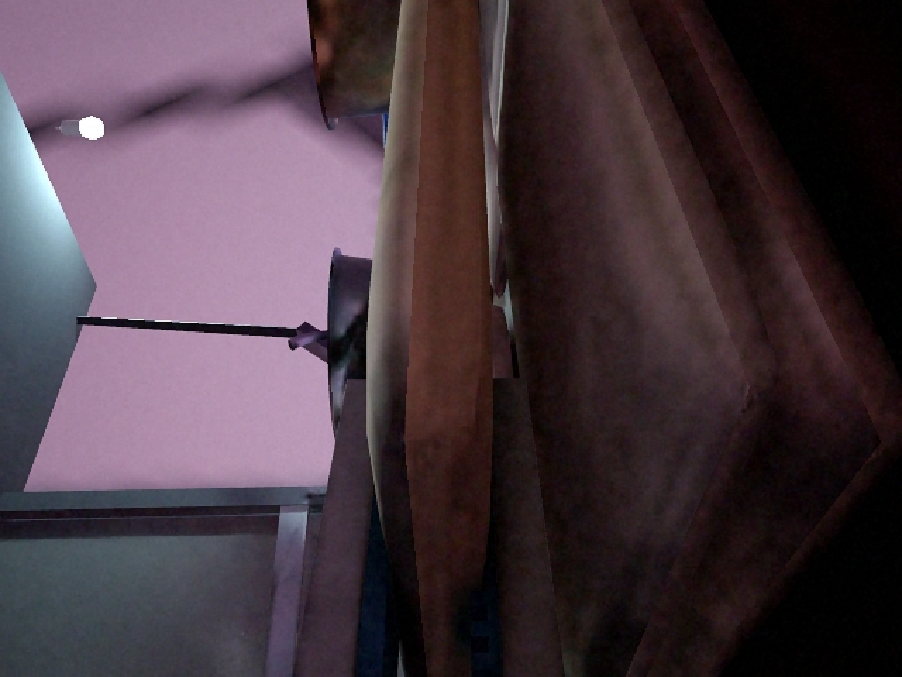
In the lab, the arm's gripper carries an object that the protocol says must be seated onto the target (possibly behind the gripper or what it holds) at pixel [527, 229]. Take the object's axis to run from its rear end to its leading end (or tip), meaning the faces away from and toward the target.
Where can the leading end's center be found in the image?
(479, 233)
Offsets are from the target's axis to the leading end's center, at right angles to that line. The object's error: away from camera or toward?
Away from the camera.
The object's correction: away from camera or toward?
Toward the camera.
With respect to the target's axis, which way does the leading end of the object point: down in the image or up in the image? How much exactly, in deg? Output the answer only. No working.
0°
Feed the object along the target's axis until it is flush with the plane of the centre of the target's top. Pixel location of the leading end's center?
(524, 232)
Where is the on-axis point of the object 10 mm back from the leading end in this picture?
(432, 233)
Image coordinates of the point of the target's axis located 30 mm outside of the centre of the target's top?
(382, 230)
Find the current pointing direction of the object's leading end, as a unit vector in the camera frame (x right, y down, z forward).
[1.00, -0.01, -0.01]
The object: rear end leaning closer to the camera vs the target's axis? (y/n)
No
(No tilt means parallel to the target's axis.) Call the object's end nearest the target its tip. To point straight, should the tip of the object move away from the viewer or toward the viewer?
away
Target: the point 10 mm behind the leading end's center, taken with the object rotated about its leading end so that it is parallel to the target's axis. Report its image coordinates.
(432, 233)
